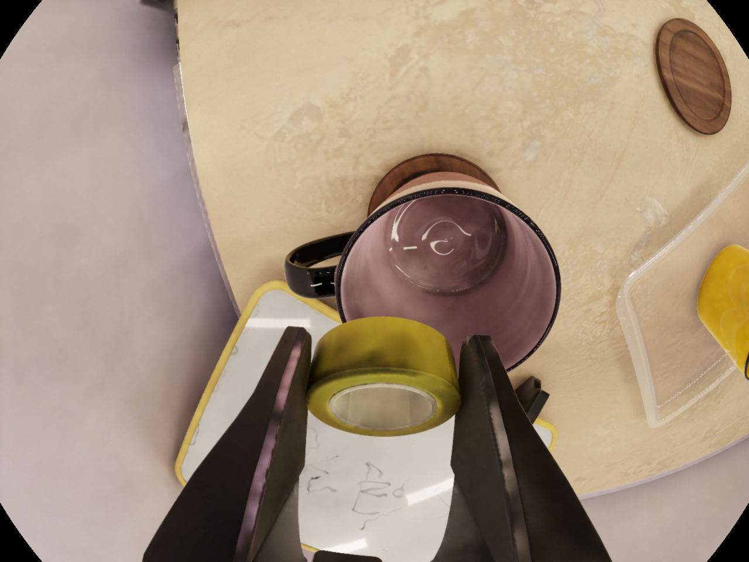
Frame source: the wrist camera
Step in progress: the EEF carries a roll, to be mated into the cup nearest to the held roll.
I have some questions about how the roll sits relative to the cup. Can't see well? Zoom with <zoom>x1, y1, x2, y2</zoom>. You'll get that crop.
<zoom>110, 112, 560, 562</zoom>
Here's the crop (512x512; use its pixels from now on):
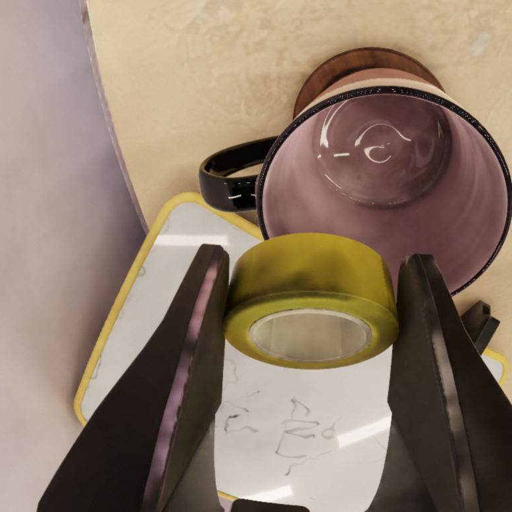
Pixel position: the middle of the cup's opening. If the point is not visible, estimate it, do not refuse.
(385, 221)
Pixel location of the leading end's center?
(311, 286)
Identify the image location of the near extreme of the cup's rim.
(403, 94)
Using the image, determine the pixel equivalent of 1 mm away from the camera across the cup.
2.5
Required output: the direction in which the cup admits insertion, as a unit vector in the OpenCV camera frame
[0.20, -0.45, 0.87]
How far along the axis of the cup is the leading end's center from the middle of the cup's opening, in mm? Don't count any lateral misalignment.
25.4 mm
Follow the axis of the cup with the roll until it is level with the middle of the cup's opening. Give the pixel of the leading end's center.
(323, 238)
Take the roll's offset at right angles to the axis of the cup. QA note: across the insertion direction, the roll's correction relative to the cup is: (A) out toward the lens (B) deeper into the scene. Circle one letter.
A
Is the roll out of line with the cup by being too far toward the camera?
No
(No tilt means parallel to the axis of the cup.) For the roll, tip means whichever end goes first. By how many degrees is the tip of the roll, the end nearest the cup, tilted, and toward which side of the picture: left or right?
9.6° to the left
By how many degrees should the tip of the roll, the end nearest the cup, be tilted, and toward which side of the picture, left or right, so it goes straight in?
9.6° to the right
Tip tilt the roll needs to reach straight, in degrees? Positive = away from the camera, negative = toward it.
+12.2°
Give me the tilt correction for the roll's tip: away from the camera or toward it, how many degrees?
Away from the camera, 12.2°
